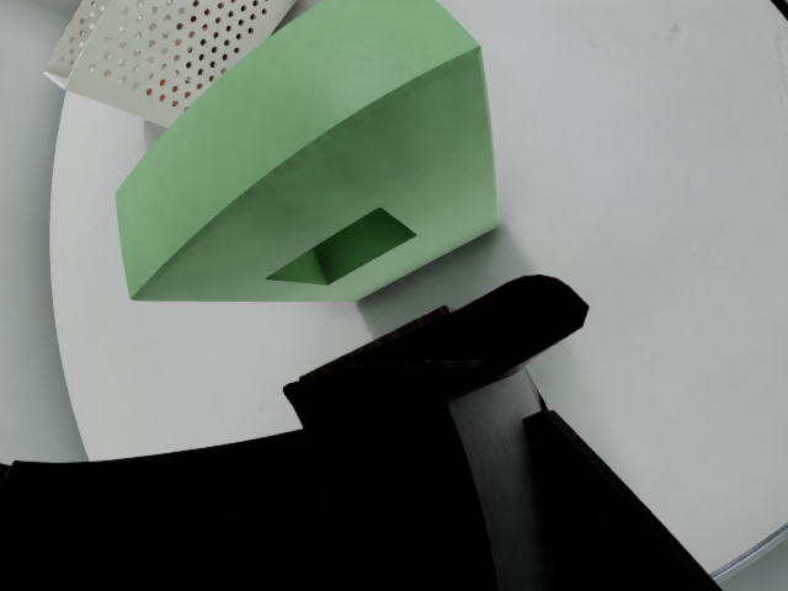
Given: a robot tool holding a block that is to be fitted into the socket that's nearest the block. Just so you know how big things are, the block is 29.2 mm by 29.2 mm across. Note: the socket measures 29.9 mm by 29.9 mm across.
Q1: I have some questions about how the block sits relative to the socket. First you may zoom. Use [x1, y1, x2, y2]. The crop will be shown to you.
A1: [190, 0, 610, 420]
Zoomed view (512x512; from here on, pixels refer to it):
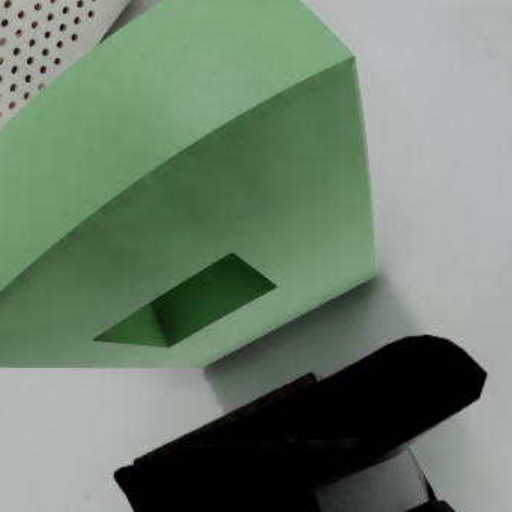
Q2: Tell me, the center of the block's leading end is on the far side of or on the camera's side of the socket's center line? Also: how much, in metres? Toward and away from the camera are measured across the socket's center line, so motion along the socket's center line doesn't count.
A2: 0.0087 m to the camera's side
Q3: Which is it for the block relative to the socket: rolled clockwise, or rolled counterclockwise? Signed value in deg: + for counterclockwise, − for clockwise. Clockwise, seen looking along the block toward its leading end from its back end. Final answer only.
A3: -5
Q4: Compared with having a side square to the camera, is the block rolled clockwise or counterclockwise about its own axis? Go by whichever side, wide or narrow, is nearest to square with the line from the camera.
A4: counterclockwise
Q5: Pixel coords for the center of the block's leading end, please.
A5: [240, 412]
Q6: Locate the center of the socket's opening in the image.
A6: [193, 309]
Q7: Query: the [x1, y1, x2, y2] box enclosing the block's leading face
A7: [129, 370, 323, 460]
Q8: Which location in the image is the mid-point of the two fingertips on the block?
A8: [273, 467]
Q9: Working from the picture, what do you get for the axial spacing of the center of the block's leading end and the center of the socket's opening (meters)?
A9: 0.0225
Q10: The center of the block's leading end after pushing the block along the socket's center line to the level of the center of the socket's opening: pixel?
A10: [187, 296]
